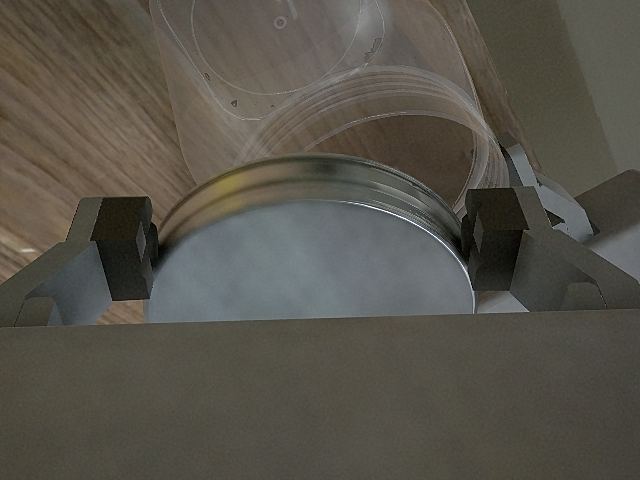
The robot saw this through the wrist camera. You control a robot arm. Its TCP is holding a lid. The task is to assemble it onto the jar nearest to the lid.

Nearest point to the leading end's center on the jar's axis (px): (394, 254)
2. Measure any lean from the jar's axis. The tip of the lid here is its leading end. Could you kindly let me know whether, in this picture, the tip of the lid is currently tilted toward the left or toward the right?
The tip is tilted toward the right.
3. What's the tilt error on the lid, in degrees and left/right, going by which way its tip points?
13.3° right
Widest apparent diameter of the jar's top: 281 px
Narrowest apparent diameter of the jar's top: 193 px
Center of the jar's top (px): (381, 228)
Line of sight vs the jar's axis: 46.4°
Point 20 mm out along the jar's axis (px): (406, 279)
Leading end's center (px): (310, 279)
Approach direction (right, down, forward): [-0.26, -0.66, 0.70]
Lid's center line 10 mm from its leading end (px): (311, 308)
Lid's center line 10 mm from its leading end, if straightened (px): (320, 306)
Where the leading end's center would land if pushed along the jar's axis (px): (300, 251)
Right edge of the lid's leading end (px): (468, 241)
